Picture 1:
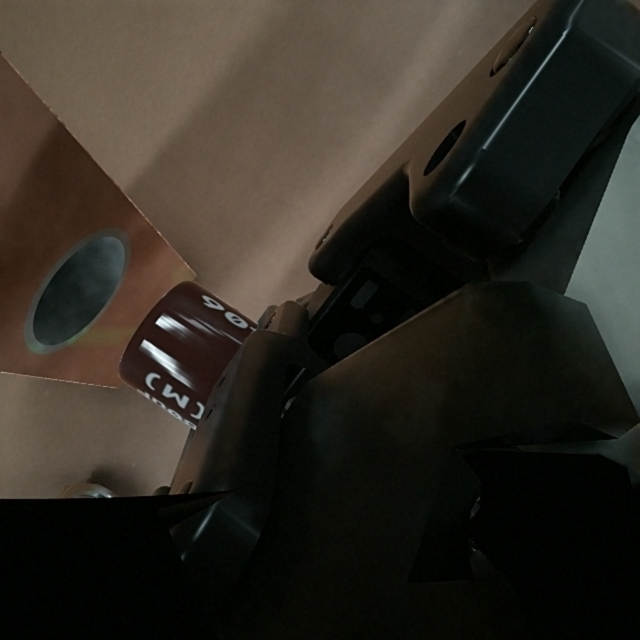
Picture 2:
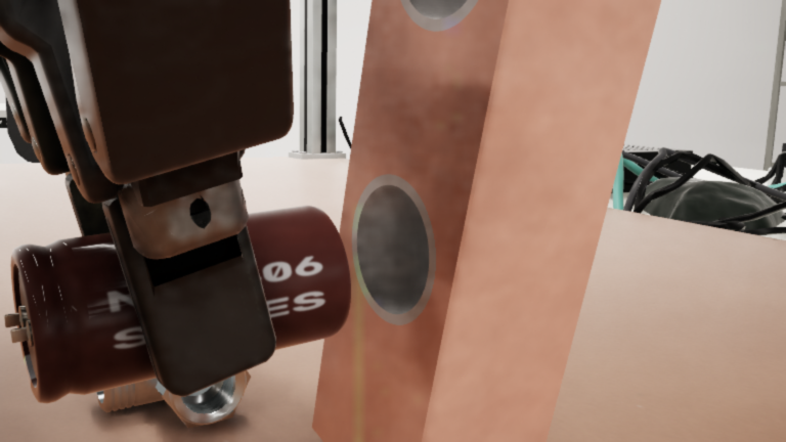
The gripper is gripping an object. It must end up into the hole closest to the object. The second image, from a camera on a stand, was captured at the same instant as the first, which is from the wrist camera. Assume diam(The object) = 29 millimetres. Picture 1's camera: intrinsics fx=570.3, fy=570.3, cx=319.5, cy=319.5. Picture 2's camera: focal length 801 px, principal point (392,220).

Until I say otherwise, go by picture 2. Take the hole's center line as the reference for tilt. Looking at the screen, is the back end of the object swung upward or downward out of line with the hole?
downward
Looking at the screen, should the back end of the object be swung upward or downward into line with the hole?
upward
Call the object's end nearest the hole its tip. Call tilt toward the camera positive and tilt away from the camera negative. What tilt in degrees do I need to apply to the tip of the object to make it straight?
-3°
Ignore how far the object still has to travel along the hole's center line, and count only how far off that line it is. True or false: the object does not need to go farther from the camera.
False
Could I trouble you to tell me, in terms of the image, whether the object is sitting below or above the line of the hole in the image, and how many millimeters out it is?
Below, 2.9 mm
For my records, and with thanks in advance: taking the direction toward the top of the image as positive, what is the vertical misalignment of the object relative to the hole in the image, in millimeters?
-2.9 mm
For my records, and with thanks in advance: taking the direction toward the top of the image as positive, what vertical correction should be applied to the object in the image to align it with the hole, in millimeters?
+2.9 mm
